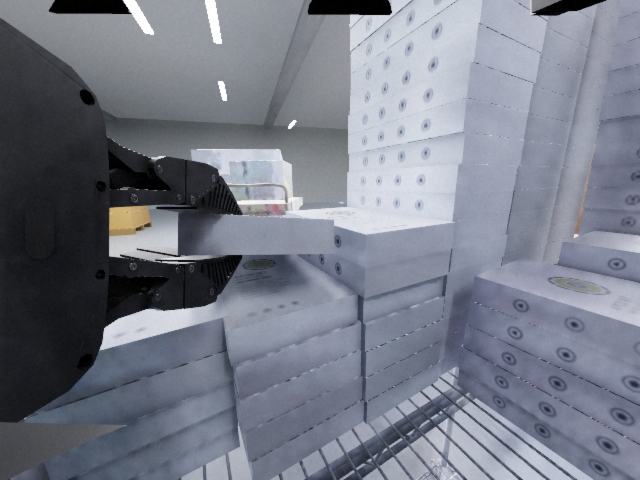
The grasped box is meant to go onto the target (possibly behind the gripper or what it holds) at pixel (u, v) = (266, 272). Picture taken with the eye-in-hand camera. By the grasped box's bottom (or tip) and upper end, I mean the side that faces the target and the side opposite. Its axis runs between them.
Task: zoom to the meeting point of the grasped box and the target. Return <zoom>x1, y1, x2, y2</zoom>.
<zoom>140, 160, 430, 450</zoom>
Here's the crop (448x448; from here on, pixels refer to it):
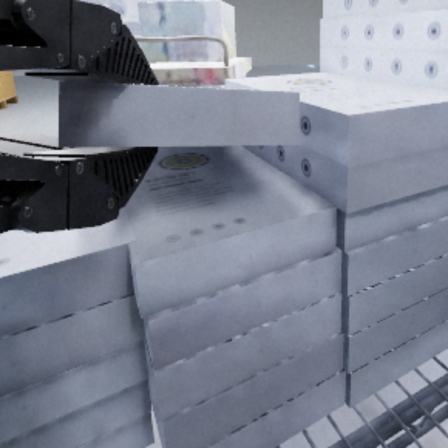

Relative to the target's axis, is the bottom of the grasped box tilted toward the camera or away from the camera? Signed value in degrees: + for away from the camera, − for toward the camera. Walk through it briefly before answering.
If it were straight, the grasped box would be seen about 75° from end-on
It's seen about 87° from end-on
Its upper end leans 87 - 75 = 12° away from the camera, so its bottom points toward the camera
Answer: -12

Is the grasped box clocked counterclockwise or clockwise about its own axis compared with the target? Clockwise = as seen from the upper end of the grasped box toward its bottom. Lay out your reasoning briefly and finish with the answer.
Across its bottom, its midline runs from (86, 137) to (248, 137)
Matched to the target, that would run from (85, 138) to (245, 136)
So it's rolled about 7° clockwise
Answer: clockwise

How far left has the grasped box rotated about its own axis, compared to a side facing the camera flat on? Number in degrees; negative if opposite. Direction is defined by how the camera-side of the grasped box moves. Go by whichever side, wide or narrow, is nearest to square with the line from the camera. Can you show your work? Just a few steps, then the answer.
Across its bottom, its midline runs from (86, 137) to (248, 137)
Square to the camera, that would run from (87, 137) to (250, 137)
So it's rolled about 5° right
Answer: -5

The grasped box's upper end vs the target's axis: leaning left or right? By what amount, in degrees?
5 degrees right

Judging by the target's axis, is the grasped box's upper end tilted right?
yes

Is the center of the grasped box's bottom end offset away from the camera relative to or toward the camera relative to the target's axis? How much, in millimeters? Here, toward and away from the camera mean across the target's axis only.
Unclear from this view: somewhere between 0.0 mm and 14.0 mm away. I'd look again from closer, or from another side.

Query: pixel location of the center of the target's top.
(195, 173)

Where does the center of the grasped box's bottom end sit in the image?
(173, 137)

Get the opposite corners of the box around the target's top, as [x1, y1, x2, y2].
[102, 133, 337, 264]

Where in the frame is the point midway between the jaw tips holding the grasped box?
(134, 117)

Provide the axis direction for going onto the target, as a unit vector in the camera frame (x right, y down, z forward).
[0.02, 0.97, 0.23]

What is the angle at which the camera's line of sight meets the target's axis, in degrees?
70

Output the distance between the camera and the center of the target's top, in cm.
28.3 cm

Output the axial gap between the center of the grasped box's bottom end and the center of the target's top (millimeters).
27.7

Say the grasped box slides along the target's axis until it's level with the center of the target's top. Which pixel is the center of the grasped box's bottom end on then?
(176, 173)
